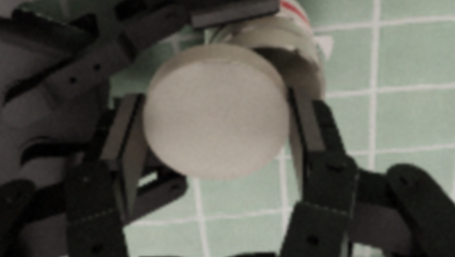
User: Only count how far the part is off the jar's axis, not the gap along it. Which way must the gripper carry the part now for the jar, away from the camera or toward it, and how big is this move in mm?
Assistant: Toward the camera, 1.7 mm.
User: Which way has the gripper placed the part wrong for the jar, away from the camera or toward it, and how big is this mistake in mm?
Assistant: Away from the camera, 1.7 mm.
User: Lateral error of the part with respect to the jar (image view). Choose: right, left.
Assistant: Left
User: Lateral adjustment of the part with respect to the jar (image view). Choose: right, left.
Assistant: Right
